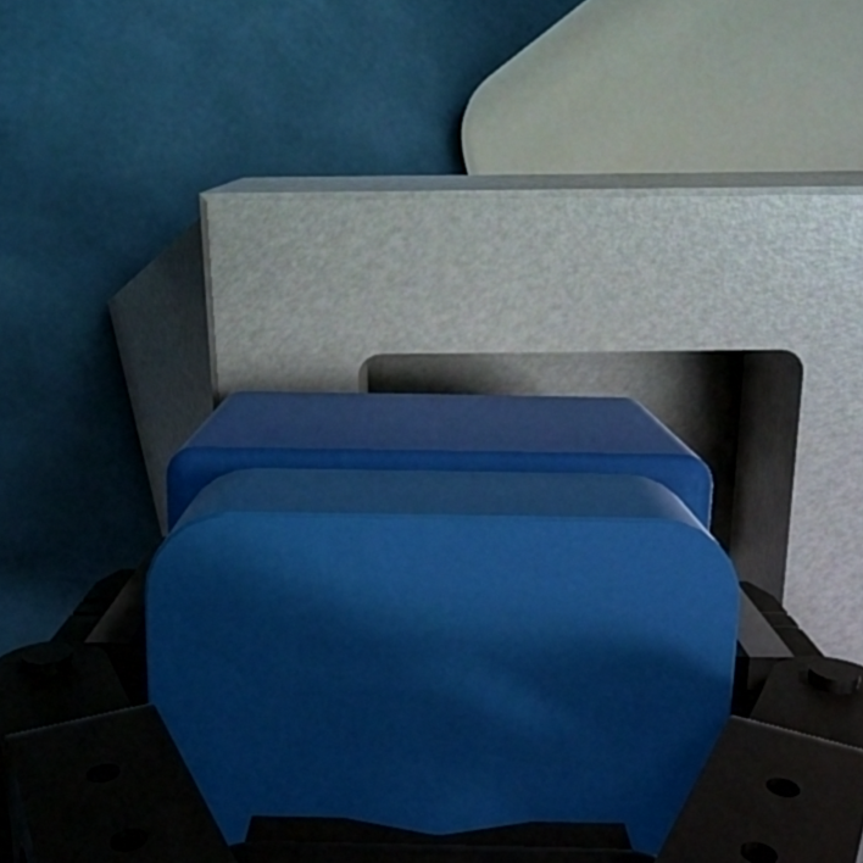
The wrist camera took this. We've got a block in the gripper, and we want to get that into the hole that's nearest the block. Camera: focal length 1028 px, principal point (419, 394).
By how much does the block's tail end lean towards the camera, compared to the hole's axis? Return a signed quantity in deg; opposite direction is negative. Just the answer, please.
+4
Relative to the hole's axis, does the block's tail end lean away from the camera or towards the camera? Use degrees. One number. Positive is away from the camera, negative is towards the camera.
-4
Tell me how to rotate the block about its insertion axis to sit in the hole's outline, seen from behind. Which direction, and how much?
Counterclockwise, 2 degrees
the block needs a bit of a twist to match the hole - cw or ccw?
ccw
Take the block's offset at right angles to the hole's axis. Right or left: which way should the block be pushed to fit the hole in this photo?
It should be pushed to the right.
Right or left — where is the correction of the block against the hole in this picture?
Right
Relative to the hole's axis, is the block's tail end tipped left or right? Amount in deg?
1° right
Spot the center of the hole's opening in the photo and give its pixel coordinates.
(574, 558)
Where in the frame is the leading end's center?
(429, 595)
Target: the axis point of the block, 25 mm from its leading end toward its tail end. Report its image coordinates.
(433, 666)
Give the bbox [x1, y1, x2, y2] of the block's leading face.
[219, 390, 647, 784]
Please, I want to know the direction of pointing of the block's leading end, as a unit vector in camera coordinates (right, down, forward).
[-0.01, -0.19, 0.98]
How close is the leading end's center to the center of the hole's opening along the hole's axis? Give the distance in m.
0.003 m
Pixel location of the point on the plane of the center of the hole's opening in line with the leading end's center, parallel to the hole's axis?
(429, 585)
